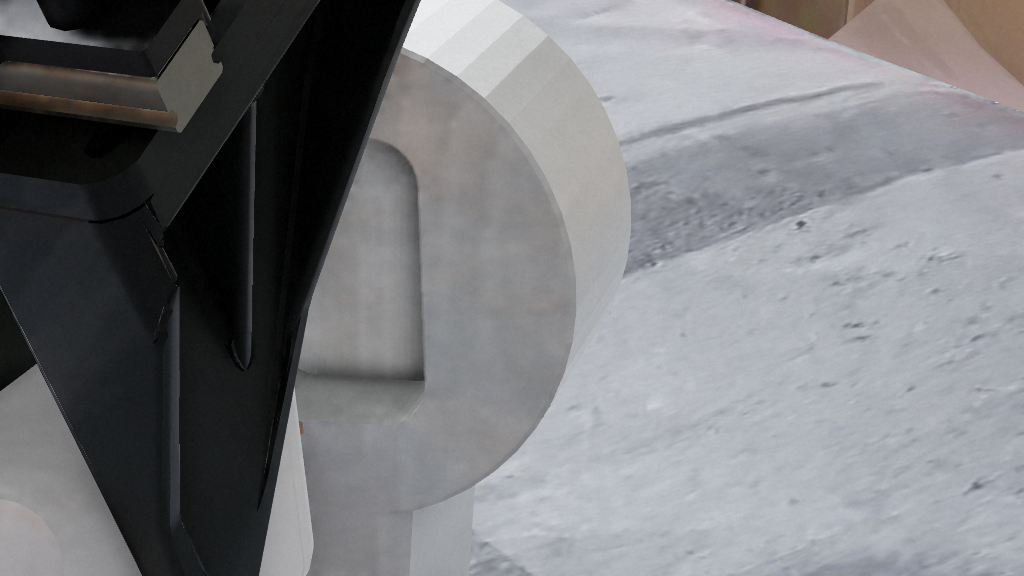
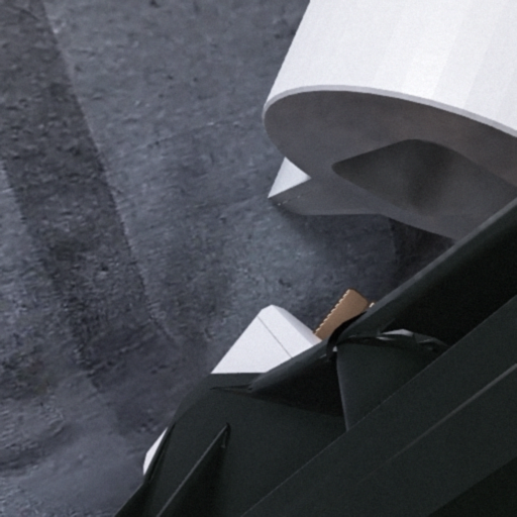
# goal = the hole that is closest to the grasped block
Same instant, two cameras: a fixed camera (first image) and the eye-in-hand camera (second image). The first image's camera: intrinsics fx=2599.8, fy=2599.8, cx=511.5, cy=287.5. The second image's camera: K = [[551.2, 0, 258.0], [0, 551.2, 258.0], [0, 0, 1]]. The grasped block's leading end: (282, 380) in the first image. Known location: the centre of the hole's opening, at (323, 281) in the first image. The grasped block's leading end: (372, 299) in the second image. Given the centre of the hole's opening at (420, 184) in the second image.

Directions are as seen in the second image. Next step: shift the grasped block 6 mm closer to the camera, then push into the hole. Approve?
Not yet. Swing the grasped block's tail end 16° right, pivoting on its leading end. Then make that move, and push it straight in.
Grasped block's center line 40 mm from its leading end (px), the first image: (108, 532)
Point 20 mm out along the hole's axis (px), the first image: (277, 327)
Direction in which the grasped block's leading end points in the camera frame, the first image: [0.46, -0.43, 0.78]
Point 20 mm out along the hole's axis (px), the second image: (385, 271)
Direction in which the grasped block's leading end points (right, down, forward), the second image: [0.63, -0.78, 0.01]
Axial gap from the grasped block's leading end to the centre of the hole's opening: 26 mm
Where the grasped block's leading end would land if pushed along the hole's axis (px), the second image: (415, 191)
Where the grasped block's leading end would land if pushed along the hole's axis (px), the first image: (341, 316)
